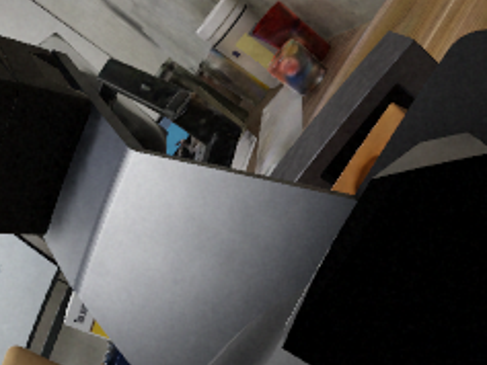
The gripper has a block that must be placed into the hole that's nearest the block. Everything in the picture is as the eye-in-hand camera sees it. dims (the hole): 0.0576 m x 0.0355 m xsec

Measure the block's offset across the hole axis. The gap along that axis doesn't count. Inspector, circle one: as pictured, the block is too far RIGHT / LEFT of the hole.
Left
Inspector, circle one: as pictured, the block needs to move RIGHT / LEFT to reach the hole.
Right
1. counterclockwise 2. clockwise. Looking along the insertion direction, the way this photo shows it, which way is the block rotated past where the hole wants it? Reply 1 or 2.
1
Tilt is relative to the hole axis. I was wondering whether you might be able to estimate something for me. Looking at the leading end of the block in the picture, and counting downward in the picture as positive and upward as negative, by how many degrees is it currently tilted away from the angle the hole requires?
-5°
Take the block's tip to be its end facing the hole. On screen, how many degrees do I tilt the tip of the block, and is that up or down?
5°, down
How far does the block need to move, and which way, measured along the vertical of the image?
3 mm toward the top
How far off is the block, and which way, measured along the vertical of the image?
3 mm toward the bottom
